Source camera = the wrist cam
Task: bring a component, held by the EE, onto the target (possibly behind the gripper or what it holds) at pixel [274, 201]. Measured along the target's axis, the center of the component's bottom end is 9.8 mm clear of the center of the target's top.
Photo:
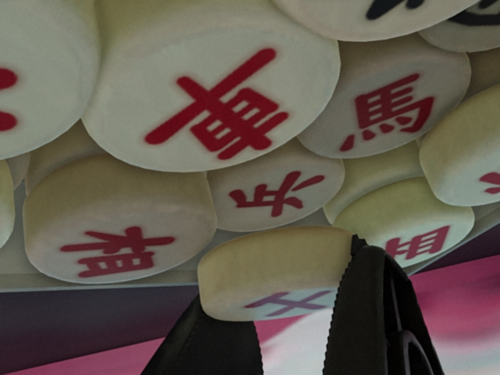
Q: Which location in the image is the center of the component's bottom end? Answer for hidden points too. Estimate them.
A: x=278, y=249
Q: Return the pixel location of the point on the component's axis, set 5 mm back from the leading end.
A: x=283, y=279
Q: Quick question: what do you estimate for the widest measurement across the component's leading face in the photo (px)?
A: 165 px
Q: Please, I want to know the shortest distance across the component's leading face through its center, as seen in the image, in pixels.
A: 43 px
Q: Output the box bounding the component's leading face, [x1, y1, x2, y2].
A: [197, 221, 359, 271]
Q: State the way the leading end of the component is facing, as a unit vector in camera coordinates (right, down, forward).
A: [-0.14, -0.92, 0.36]
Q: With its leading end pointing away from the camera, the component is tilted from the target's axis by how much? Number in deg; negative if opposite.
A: -5
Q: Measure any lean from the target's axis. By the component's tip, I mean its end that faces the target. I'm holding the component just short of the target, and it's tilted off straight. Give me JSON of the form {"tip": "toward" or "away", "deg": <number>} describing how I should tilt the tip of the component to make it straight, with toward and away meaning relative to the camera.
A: {"tip": "away", "deg": 5}
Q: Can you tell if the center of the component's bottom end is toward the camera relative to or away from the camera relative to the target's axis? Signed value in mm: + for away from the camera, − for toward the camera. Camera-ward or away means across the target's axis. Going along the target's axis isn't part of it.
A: -2.9
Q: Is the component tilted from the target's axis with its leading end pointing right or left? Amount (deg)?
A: right, 7 degrees
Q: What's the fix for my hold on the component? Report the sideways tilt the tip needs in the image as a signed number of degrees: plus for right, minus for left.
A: -7°
